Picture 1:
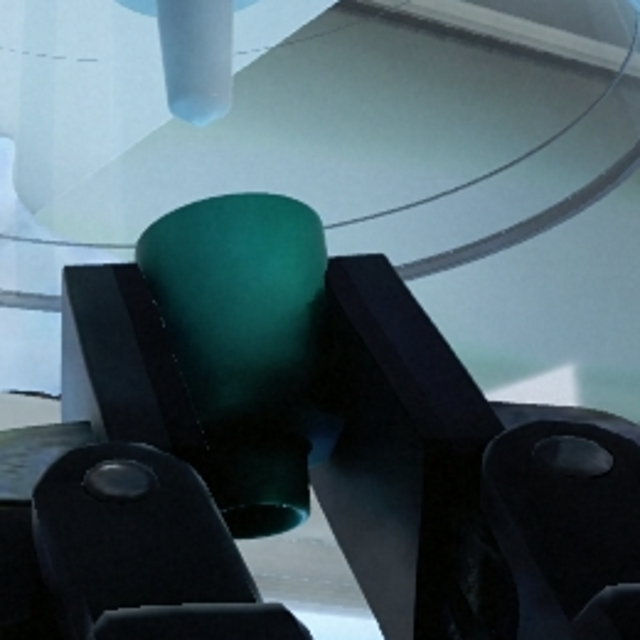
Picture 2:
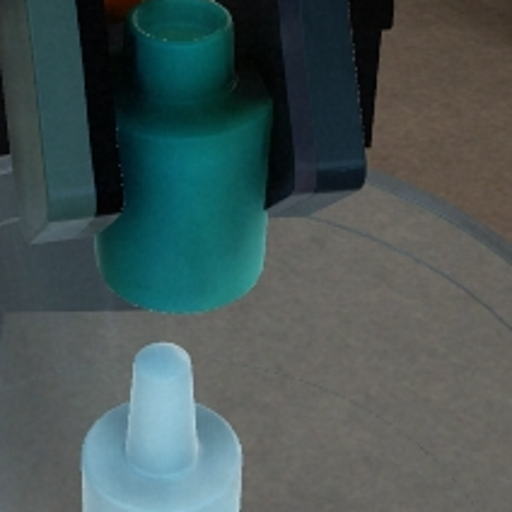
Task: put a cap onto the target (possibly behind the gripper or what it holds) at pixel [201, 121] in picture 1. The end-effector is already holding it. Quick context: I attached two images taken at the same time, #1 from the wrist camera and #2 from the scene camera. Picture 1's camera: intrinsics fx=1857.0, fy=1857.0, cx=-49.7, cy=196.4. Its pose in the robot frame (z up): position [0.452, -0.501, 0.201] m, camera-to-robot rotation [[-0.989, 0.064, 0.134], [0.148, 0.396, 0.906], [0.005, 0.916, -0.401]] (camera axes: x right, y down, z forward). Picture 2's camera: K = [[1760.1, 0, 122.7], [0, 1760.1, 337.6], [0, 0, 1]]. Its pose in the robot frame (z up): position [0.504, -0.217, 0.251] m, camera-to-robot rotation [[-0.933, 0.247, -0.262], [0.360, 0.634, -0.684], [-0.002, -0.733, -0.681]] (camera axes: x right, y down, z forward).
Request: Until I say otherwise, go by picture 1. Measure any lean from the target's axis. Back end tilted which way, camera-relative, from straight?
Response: Toward the camera.
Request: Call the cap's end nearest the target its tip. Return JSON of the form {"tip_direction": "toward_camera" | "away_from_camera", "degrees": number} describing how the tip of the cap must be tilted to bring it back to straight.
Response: {"tip_direction": "toward_camera", "degrees": 5}
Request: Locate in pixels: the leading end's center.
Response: (226, 234)
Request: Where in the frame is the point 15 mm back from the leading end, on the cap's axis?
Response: (239, 385)
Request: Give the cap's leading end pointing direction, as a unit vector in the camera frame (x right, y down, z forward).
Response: [-0.01, -0.88, 0.48]
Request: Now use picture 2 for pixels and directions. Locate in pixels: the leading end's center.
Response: (179, 263)
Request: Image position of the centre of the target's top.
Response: (162, 351)
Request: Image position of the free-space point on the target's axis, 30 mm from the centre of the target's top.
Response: (167, 119)
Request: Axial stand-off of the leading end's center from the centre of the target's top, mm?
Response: 12 mm
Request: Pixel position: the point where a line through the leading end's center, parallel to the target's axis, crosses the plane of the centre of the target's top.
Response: (176, 347)
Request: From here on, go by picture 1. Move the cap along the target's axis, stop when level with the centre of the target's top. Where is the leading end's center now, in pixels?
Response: (218, 119)
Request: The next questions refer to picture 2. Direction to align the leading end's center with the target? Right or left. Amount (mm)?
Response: 1 mm left
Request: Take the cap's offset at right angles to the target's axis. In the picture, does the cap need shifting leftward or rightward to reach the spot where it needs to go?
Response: It needs shifting leftward.
